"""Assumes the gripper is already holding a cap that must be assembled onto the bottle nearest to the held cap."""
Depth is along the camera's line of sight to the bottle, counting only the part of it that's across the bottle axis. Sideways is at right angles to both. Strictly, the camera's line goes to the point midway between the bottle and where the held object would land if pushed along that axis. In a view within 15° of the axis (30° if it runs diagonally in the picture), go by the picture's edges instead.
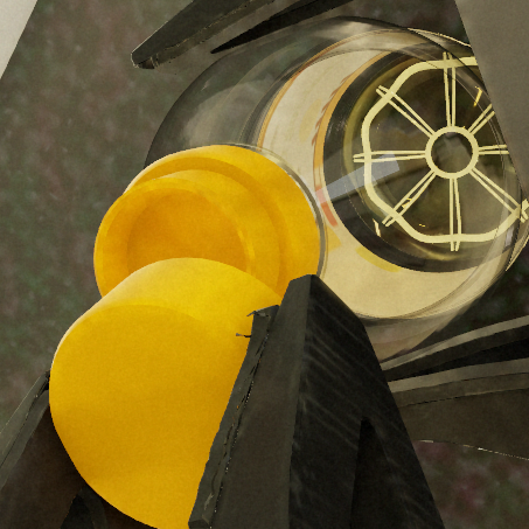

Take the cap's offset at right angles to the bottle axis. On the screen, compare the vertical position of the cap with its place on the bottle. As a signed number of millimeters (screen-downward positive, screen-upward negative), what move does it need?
-14.1 mm

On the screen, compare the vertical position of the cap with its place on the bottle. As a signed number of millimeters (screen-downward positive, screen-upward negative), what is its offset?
+14.1 mm

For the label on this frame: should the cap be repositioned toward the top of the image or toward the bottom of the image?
Top

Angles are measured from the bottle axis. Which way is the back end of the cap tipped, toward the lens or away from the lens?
Away from the lens

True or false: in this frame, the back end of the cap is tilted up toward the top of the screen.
False

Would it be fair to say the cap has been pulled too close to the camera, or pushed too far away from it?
pulled

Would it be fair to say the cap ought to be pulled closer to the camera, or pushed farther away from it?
pushed

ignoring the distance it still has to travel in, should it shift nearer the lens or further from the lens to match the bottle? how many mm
further from the lens, 7.6 mm
